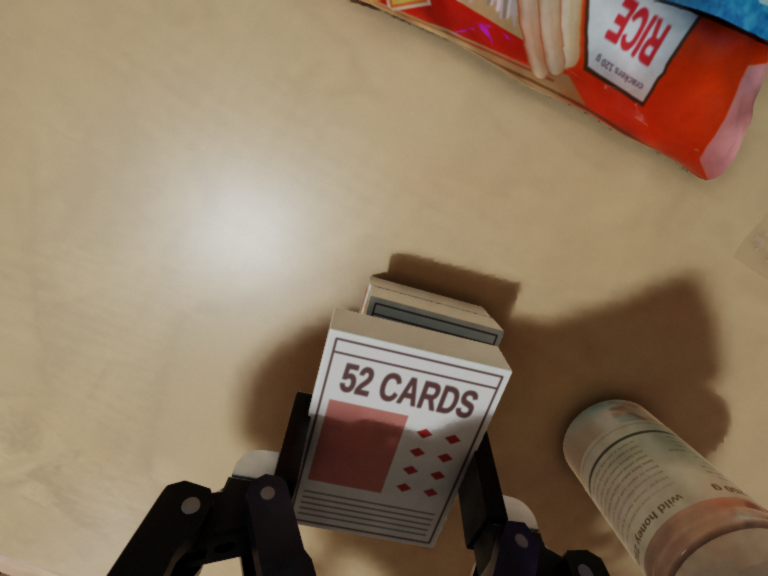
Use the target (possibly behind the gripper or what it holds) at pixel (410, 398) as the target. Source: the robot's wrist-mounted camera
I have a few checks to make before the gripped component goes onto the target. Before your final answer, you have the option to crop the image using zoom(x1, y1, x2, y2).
zoom(120, 146, 550, 576)
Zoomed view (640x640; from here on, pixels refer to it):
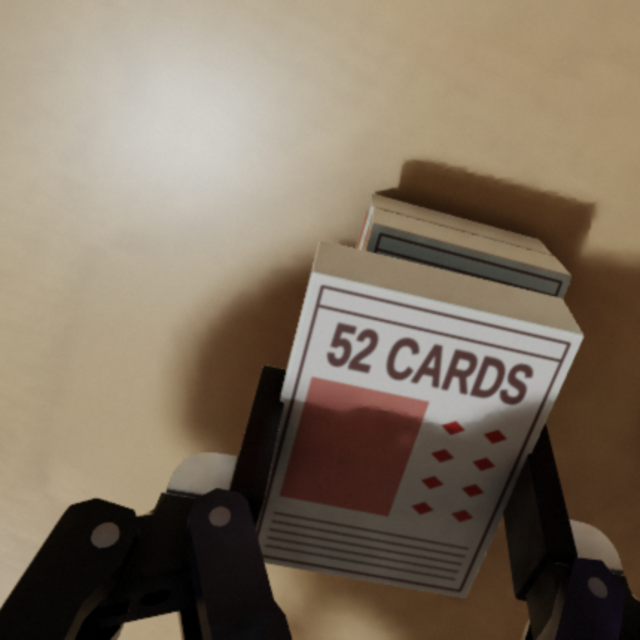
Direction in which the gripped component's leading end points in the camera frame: [-0.02, -0.35, 0.94]
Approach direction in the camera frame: [-0.03, -0.26, 0.96]
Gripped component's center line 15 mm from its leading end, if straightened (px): (399, 442)
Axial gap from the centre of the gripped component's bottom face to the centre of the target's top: 26 mm

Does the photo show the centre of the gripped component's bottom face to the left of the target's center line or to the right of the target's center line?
Left

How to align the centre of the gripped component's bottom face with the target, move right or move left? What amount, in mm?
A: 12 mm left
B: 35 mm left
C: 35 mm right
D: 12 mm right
D
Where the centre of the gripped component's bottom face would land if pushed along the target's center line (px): (394, 360)

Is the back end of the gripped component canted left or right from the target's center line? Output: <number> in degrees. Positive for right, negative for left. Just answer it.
-1.1
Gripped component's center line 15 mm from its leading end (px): (398, 447)
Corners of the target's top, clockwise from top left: (372, 220), (574, 275), (483, 508), (300, 467)
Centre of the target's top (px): (432, 375)
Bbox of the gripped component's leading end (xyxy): [252, 238, 563, 543]
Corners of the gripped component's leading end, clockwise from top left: (319, 238), (563, 297), (458, 543), (252, 505)

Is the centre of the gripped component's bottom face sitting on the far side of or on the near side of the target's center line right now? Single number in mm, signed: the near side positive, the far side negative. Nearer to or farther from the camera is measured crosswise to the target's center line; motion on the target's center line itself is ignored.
+7

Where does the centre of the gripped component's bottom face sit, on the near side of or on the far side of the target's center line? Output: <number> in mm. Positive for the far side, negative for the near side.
-7

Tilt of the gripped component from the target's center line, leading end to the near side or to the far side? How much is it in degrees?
Near side, 5.3°
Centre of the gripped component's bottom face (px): (397, 408)

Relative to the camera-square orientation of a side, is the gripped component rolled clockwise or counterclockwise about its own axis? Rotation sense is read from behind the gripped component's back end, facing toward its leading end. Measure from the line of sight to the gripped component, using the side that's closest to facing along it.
Clockwise
